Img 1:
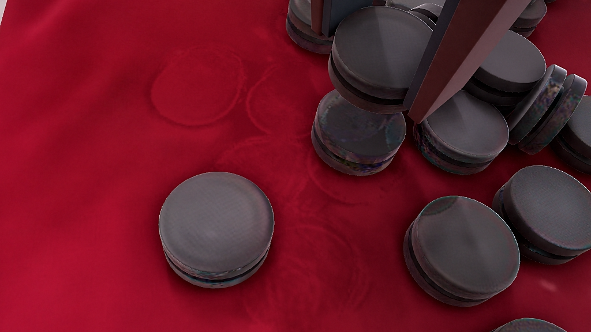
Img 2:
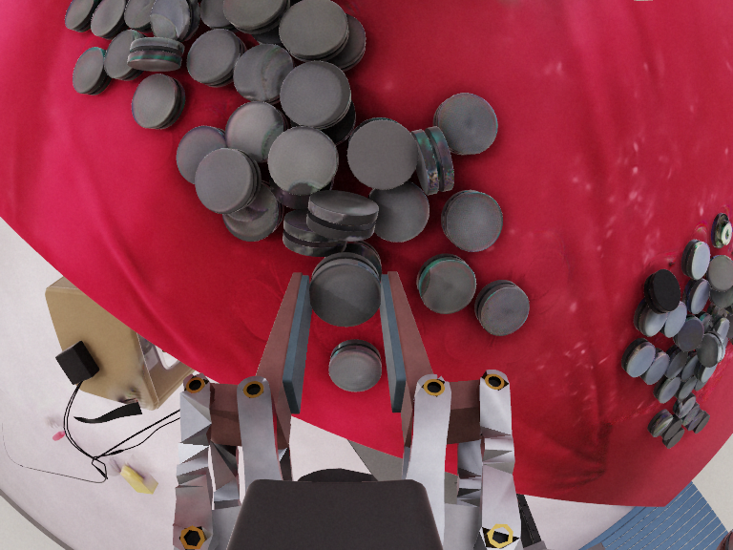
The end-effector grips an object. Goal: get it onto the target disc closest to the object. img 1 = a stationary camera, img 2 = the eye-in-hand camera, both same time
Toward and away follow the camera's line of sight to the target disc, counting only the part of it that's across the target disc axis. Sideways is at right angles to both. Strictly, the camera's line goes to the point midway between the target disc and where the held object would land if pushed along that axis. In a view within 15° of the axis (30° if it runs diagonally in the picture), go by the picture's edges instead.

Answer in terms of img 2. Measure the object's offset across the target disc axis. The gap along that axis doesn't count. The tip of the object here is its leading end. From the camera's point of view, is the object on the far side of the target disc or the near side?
The near side

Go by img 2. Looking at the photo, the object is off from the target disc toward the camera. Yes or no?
Yes

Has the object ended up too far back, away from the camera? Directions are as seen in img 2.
No

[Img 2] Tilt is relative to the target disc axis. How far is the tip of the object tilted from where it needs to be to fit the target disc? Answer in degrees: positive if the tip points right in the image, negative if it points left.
-4°

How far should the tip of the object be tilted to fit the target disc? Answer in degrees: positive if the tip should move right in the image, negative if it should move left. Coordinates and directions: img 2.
+4°

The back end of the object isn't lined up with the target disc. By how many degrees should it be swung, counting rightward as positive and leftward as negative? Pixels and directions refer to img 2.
-4°

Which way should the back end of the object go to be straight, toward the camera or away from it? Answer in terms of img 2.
Toward the camera, by 6°.

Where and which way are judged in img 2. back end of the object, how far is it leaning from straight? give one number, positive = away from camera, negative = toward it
+6°

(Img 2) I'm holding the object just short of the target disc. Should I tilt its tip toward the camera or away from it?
Away from the camera.

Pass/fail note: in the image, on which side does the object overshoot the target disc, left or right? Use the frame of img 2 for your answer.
Left

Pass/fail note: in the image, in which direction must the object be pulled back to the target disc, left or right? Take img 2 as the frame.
Right
